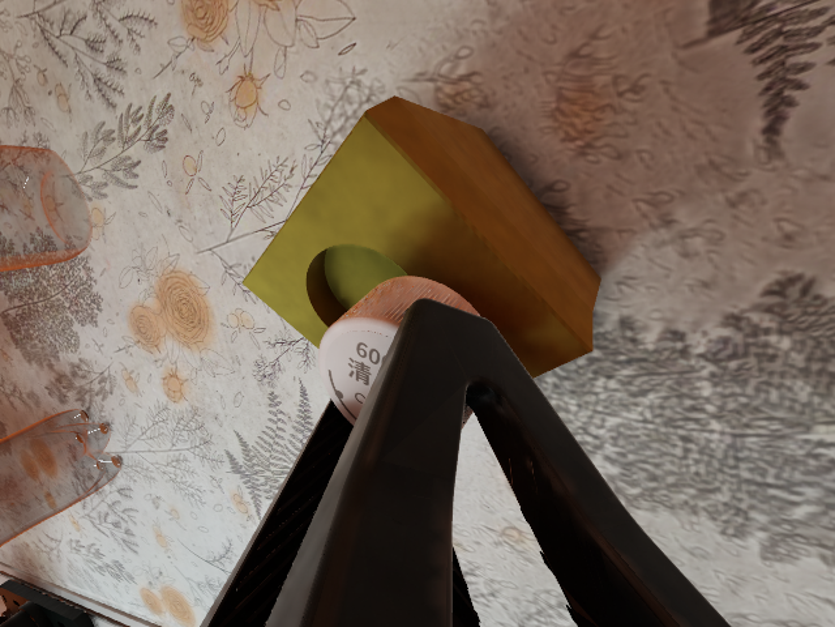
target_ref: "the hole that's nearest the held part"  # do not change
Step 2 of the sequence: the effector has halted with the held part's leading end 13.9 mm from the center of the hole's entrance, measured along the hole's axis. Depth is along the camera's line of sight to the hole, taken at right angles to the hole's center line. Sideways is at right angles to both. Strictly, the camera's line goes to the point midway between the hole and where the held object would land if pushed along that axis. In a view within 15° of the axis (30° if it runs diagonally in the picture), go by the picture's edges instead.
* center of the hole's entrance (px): [362, 302]
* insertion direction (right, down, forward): [0.32, -0.58, 0.75]
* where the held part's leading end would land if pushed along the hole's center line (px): [443, 304]
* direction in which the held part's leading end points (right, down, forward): [0.47, -0.46, 0.75]
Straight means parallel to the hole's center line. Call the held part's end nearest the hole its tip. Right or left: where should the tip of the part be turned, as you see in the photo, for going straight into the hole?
left
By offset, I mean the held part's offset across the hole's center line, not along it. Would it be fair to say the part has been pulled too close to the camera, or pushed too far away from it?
pulled
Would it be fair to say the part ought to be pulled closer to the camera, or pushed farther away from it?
pushed
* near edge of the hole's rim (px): [386, 256]
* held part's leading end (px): [424, 344]
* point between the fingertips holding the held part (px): [405, 359]
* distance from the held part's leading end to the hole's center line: 20 mm
